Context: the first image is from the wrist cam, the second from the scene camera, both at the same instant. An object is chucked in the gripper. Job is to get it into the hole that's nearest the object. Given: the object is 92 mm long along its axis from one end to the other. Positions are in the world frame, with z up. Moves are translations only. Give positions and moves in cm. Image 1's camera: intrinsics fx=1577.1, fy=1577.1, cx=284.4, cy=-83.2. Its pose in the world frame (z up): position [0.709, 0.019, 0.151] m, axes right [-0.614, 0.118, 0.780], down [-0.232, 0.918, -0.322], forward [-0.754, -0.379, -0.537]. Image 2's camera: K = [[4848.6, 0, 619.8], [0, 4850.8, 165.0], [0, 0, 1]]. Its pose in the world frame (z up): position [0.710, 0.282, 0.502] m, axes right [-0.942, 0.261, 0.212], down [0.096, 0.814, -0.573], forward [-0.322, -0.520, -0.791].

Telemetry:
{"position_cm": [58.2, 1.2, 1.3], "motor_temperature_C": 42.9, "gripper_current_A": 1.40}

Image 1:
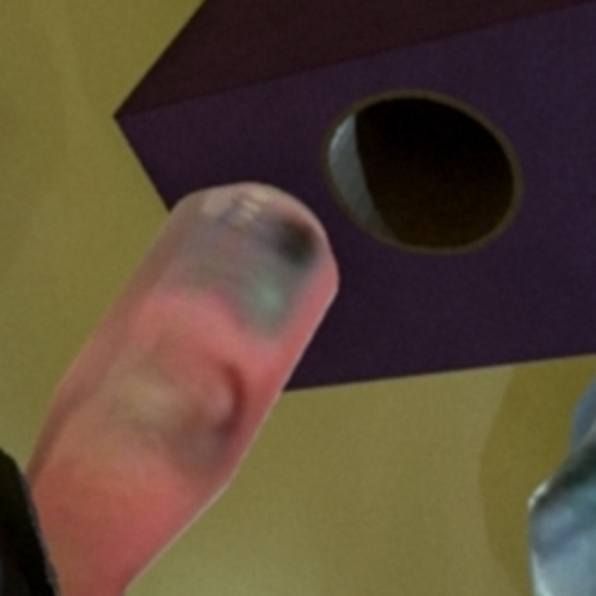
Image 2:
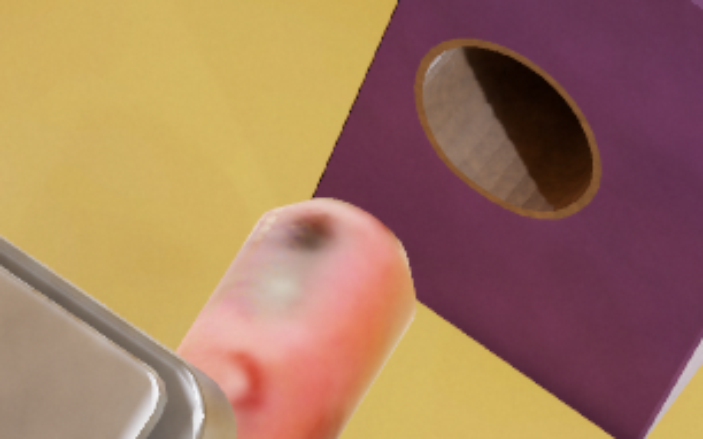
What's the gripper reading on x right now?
58.2

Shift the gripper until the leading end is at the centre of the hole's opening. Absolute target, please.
[56.4, 0.6, 2.5]
